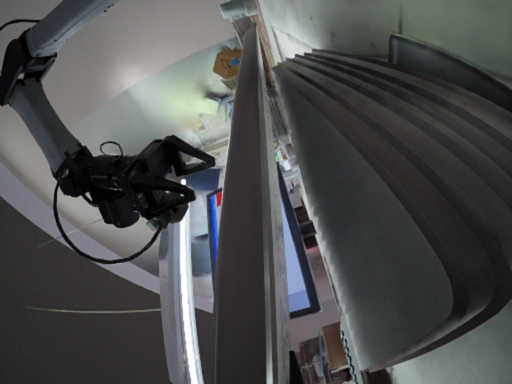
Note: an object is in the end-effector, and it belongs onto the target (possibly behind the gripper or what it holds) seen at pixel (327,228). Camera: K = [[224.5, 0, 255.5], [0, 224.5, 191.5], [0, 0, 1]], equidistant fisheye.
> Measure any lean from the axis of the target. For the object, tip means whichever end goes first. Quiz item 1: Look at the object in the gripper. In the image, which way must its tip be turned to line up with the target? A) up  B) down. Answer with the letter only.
A
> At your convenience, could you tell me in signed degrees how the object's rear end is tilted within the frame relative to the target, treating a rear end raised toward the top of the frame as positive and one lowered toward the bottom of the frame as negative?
+11°
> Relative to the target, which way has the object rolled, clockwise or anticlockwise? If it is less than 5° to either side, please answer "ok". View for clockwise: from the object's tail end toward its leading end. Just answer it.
Clockwise
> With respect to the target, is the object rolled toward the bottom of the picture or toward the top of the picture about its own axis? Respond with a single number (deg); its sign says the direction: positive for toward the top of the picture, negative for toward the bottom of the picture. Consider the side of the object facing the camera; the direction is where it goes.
-12
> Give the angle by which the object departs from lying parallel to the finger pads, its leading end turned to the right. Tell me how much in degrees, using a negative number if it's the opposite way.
90
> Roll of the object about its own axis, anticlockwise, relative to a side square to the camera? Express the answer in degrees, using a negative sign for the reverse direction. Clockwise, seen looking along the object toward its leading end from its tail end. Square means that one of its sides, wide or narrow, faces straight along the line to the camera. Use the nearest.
28
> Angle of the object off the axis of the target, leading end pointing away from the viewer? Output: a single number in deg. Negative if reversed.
4
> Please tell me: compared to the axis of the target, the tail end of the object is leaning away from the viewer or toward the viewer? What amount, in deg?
Toward, 4°
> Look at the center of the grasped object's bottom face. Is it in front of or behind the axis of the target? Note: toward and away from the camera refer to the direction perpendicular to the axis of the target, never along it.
In front
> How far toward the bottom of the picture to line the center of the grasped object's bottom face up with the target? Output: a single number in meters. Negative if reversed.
0.0082
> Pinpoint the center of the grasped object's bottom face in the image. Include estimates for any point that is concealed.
(282, 231)
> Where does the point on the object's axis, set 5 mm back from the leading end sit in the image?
(275, 231)
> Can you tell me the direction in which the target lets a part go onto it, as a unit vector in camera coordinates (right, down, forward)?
[0.94, -0.30, -0.13]
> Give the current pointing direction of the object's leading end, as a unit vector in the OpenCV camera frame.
[0.99, -0.10, -0.11]
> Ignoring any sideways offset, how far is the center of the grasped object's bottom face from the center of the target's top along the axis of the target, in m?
0.0328 m
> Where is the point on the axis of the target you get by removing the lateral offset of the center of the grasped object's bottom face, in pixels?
(287, 241)
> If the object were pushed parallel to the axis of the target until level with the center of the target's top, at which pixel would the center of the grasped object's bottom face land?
(328, 216)
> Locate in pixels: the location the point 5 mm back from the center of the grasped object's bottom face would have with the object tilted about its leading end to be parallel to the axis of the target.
(275, 233)
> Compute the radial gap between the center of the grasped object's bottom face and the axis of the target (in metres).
0.0235 m
